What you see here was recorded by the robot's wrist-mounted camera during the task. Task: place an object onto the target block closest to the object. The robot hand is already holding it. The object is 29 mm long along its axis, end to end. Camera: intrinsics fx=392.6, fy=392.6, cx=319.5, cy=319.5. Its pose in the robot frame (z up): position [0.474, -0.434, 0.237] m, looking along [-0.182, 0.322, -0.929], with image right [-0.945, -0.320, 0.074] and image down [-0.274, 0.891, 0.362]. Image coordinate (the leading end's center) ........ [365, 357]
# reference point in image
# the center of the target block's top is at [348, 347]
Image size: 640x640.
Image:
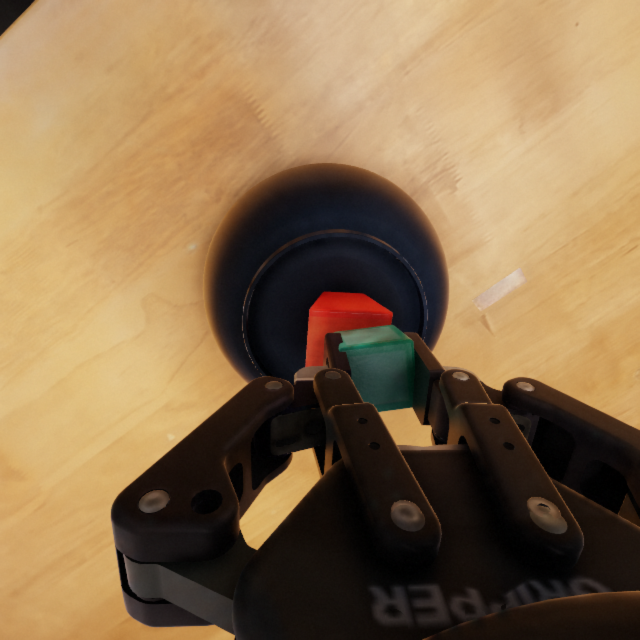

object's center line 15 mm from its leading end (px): [372, 367]
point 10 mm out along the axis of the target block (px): [351, 357]
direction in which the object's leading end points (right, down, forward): [-0.07, -0.19, 0.98]
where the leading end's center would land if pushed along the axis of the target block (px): [360, 343]
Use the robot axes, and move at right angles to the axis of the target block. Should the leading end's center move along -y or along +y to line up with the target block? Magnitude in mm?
4 mm +y
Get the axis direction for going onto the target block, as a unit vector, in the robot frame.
[0.00, 0.00, -1.00]
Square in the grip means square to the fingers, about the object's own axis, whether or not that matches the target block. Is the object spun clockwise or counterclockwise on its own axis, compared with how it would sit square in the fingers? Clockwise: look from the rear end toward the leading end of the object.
counterclockwise
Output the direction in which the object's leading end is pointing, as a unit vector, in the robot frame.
[-0.06, 0.17, -0.98]
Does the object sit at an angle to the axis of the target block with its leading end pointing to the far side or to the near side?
far side
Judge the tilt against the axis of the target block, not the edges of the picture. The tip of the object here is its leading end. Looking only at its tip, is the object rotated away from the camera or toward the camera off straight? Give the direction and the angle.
Away from the camera, 9.9°
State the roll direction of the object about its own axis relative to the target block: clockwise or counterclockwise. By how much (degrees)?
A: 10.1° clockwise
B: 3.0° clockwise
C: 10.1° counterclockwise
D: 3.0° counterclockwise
C
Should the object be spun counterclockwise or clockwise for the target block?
Clockwise
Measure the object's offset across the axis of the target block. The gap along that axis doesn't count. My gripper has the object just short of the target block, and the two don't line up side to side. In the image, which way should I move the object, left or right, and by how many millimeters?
Left, 6 mm
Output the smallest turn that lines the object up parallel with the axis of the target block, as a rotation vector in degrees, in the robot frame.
[-10, -4, 0]
